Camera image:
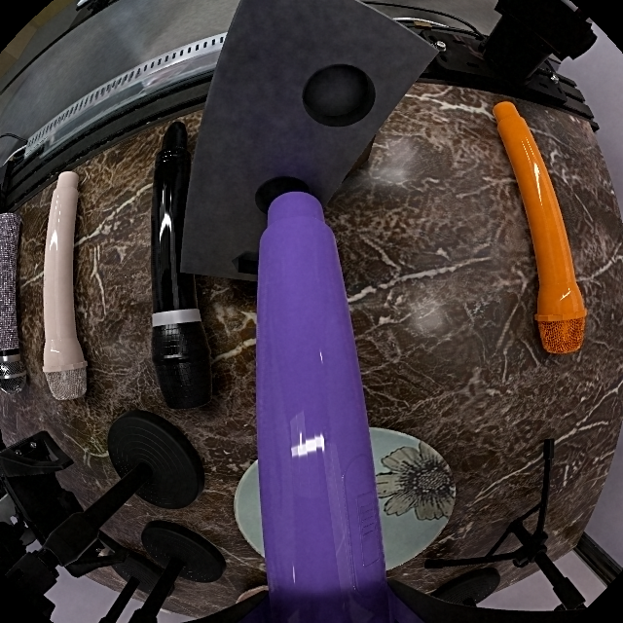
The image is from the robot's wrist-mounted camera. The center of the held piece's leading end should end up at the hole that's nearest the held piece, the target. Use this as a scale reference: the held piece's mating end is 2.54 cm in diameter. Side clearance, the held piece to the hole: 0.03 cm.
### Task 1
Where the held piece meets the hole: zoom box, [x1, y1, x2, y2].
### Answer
[200, 110, 490, 400]
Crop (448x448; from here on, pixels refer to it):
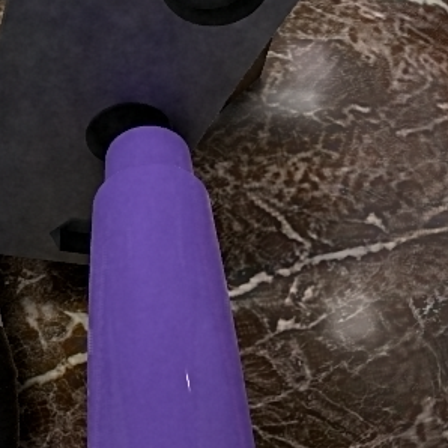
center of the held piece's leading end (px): (147, 157)
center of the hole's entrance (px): (129, 136)
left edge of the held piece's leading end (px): (105, 160)
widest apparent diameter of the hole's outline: 88 px
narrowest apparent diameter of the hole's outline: 64 px
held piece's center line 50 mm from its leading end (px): (158, 299)
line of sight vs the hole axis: 41.4°
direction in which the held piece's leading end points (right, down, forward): [-0.08, -0.87, 0.49]
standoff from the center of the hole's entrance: 4.0 mm
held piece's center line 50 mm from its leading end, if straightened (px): (162, 306)
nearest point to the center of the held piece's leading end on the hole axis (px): (129, 145)
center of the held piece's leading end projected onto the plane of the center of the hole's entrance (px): (146, 148)
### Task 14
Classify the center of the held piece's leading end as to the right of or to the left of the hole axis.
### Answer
right
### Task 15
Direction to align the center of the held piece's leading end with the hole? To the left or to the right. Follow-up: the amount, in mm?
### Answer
left, 4.9 mm
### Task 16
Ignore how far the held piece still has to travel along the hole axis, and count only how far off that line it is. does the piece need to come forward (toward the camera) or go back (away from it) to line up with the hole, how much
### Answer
forward, 5.5 mm
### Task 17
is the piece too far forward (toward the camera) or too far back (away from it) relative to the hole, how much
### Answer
too far back, 5.5 mm
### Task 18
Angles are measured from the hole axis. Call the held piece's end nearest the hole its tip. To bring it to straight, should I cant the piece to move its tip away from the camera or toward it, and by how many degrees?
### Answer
Tip toward the camera, 4.1°
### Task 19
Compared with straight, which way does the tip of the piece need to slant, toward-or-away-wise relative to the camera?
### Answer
Toward the camera
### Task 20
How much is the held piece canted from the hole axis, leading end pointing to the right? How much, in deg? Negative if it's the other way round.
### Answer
1.1
